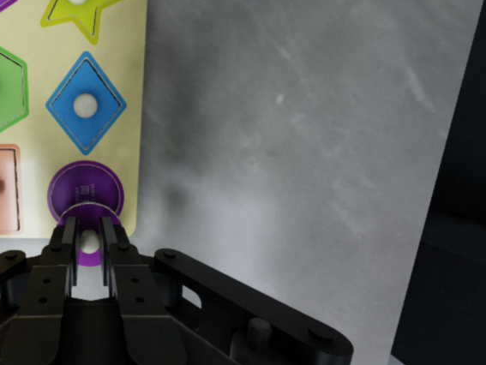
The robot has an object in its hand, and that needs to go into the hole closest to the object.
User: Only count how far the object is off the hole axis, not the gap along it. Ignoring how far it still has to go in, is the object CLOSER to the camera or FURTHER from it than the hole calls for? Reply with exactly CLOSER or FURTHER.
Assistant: FURTHER
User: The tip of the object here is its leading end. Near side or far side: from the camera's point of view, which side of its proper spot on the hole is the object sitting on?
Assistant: Far side
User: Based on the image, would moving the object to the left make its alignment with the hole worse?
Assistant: No
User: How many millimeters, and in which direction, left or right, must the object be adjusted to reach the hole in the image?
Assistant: 2.3 mm, left
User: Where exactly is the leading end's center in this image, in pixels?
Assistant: (89, 233)
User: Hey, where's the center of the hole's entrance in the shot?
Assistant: (85, 198)
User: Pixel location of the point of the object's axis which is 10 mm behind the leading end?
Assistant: (89, 241)
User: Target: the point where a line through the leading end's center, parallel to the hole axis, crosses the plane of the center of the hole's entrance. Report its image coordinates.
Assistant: (89, 229)
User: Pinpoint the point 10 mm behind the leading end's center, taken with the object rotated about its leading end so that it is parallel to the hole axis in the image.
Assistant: (89, 241)
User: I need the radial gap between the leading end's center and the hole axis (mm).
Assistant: 21.1
